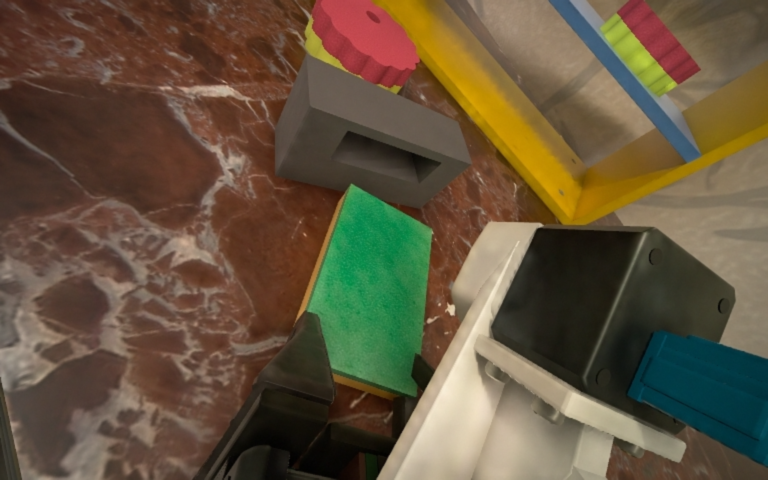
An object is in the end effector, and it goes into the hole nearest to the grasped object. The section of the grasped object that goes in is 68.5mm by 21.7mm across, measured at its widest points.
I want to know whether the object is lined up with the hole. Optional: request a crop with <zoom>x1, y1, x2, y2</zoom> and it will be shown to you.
<zoom>180, 40, 620, 480</zoom>
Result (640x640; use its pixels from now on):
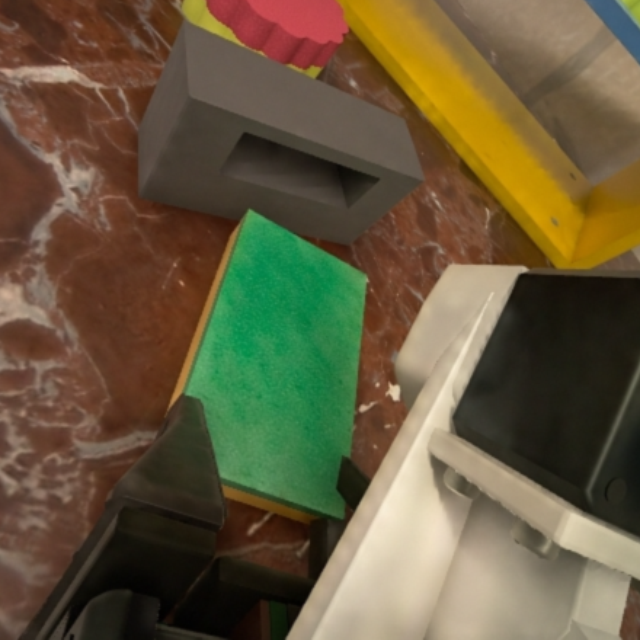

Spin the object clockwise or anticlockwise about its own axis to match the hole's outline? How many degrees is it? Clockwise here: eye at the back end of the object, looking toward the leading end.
1.1 degrees clockwise

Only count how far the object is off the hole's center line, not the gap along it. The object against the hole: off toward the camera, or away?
away

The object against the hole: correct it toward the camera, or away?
toward the camera

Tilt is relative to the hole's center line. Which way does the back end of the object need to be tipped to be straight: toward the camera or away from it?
The back end needs to be tipped away from the camera.

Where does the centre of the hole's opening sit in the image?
(302, 176)

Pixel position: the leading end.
(299, 254)

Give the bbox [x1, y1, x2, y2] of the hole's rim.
[216, 131, 381, 209]

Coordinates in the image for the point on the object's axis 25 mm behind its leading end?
(291, 293)

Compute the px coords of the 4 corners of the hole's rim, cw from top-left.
(244, 131), (381, 178), (347, 209), (216, 173)

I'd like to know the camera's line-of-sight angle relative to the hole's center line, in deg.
50.8

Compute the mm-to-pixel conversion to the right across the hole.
2.2

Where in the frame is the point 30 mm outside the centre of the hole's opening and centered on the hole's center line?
(313, 230)

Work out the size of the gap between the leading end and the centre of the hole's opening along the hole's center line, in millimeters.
21.2

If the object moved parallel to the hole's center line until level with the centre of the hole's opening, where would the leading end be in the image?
(293, 219)
